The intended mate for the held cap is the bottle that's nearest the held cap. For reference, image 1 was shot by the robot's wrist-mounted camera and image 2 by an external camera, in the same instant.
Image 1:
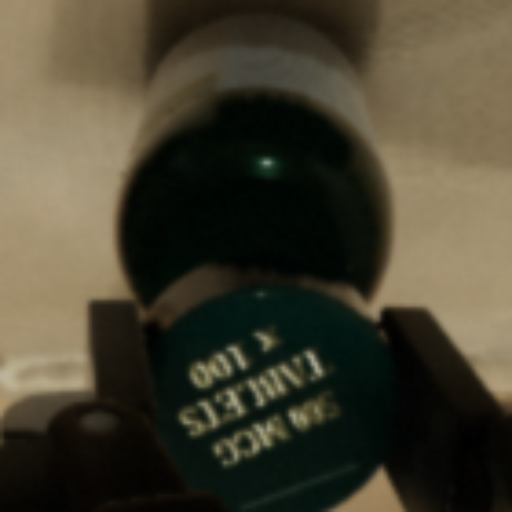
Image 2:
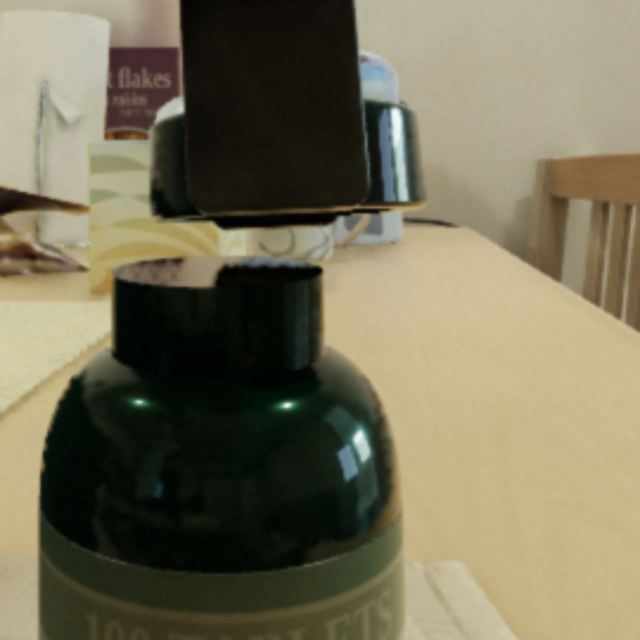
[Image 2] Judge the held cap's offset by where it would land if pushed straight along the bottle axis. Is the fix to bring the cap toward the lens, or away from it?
Toward the lens, 1.3 mm.

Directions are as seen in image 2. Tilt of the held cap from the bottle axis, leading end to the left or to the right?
Right

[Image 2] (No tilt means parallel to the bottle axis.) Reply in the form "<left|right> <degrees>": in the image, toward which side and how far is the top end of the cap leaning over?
left 2

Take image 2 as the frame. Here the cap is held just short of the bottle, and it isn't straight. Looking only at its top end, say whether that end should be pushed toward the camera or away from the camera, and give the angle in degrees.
Toward the camera, 7°

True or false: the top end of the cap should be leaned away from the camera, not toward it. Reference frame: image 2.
False

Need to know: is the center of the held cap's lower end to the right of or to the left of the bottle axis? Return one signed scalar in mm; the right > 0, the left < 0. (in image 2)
+10.3

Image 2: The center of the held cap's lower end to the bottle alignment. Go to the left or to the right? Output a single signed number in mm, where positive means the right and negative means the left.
-10.3
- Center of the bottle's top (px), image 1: [252, 291]
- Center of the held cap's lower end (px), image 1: [255, 373]
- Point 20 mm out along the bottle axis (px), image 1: [251, 349]
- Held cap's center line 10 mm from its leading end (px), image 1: [263, 403]
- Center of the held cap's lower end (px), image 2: [287, 215]
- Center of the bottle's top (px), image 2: [216, 269]
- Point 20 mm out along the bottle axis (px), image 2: [214, 130]
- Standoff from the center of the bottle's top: 7.6 mm
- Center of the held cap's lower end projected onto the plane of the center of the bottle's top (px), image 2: [288, 268]
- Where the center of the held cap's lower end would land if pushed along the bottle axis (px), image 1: [254, 350]
